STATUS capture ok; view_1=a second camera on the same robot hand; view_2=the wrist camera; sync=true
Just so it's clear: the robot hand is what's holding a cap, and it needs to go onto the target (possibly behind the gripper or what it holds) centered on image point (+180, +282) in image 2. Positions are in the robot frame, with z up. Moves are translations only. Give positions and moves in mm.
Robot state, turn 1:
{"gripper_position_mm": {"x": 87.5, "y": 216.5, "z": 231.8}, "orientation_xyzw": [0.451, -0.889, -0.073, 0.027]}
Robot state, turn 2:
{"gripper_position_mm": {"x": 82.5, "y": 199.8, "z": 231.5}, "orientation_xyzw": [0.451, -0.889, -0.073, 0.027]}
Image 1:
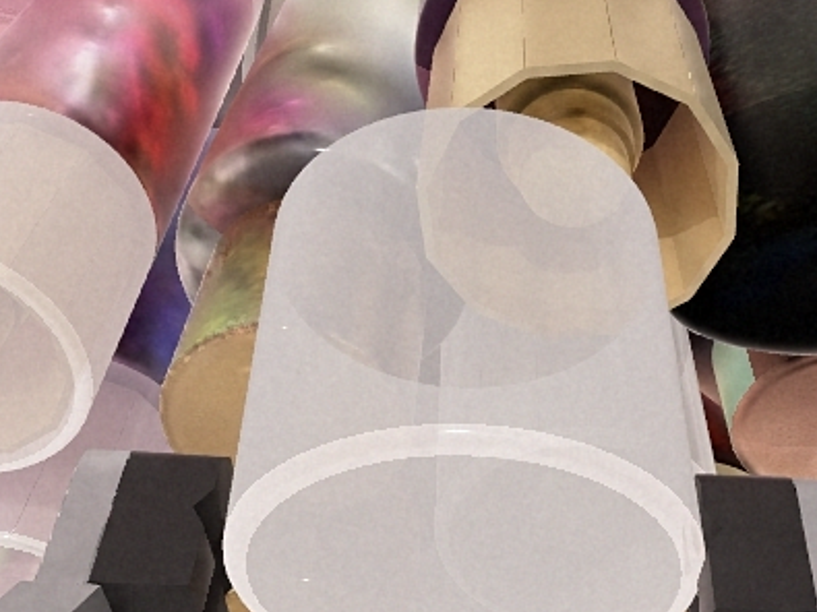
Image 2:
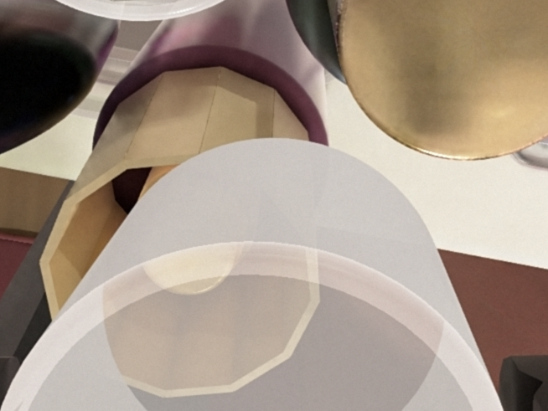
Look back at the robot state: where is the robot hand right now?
{"x": 82.5, "y": 199.8, "z": 231.5}
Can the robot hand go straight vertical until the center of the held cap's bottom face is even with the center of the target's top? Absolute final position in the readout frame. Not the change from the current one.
{"x": 82.5, "y": 199.8, "z": 221.8}
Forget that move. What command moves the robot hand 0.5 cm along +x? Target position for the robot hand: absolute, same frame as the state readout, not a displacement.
{"x": 87.5, "y": 199.8, "z": 231.5}
